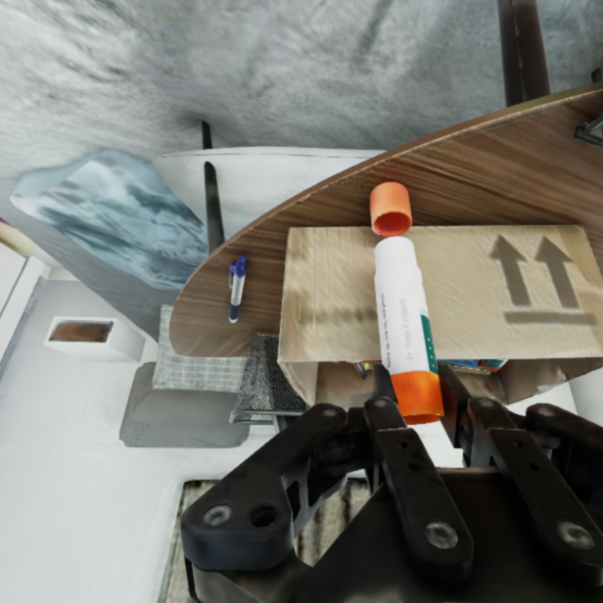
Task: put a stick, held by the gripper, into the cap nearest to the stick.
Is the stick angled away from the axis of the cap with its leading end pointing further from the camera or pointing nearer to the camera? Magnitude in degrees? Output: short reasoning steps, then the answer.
If it were straight, the stick would be seen about 55° from end-on
It's seen about 51° from end-on
Its rear end leans 55 - 51 = 4° nearer to the camera, so its leading end points further from the camera
=> 4° further

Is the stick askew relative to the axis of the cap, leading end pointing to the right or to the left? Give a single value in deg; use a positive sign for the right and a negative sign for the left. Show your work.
Leading end at [394, 249]
50 mm back along its center line: [403, 324]
If it were straight, that would be at [401, 327]
The difference has a component of 2.4 px to the right
At about 1.91 px/mm, that's 2.4 / 1.91 = 1.3 mm
Its rear end leans asin(1.3 / 50) = 1° that way, so its leading end points to the left
=> -1

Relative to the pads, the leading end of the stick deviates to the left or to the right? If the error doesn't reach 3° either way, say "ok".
ok

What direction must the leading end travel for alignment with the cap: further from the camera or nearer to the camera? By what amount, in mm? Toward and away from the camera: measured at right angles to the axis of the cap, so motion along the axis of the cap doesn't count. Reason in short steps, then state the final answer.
Leading end at [394, 249], cap at [391, 224]
Gap along the axis ≈ 24.7 mm
Pushed straight in, it lands at [390, 217]
Its miss has a component of 7.6 px nearer to the camera
Scale that way ≈ 1.02 px/mm
Offset = 7.6 / 1.02 = 7.5 mm
=> 7.5 mm further
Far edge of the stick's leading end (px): [395, 261]
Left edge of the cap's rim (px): [373, 227]
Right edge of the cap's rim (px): [410, 222]
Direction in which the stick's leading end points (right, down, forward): [-0.04, -0.87, 0.49]
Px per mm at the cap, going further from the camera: 1.0
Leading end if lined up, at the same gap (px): [394, 256]
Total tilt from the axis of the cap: 4°
